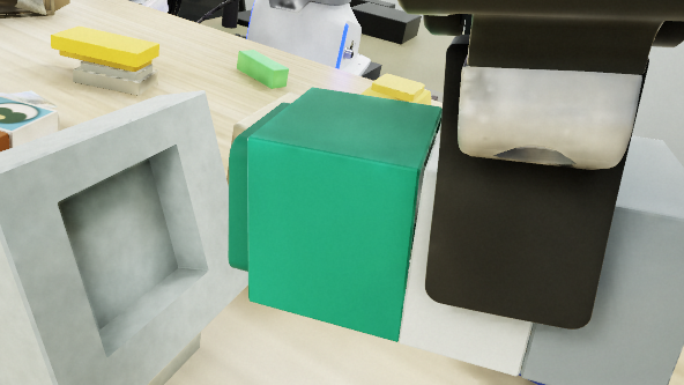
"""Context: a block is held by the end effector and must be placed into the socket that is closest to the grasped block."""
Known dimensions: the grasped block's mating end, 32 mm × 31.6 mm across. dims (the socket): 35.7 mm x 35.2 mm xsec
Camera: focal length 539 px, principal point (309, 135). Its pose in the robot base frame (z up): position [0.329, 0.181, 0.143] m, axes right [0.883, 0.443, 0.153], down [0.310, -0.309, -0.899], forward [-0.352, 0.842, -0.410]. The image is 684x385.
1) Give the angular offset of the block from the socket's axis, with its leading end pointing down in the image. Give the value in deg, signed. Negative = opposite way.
-11
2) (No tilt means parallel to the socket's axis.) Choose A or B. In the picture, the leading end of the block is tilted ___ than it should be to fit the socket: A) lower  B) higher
B
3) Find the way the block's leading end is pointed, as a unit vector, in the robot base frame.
[-0.99, -0.13, -0.10]
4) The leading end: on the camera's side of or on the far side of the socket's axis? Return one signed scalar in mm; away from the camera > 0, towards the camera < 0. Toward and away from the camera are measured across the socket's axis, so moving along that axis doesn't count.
-4
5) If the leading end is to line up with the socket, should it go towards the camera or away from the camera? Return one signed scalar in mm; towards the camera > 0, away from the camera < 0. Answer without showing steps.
-4
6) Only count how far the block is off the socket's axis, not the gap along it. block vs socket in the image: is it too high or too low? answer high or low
high
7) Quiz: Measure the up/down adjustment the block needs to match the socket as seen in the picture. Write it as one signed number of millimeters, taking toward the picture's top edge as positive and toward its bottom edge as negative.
-14 mm
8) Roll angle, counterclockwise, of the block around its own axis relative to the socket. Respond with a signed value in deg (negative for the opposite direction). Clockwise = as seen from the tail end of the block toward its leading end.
1
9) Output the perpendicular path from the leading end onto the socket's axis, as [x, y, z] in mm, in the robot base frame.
[5.1, -2.8, -12.7]
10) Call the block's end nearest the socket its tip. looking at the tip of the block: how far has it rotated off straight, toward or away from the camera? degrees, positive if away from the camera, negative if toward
-14°
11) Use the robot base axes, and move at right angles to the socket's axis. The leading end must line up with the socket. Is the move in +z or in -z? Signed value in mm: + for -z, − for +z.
13
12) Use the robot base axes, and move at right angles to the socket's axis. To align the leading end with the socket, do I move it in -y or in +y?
-y
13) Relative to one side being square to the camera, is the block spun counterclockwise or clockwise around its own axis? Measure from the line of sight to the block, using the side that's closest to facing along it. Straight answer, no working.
counterclockwise
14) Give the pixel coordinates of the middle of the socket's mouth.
(144, 241)
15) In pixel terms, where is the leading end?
(258, 180)
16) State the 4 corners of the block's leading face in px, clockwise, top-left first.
(227, 141), (285, 97), (280, 208), (226, 274)
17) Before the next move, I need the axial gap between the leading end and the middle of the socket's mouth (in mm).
33
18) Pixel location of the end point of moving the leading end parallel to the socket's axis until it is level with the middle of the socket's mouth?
(137, 181)
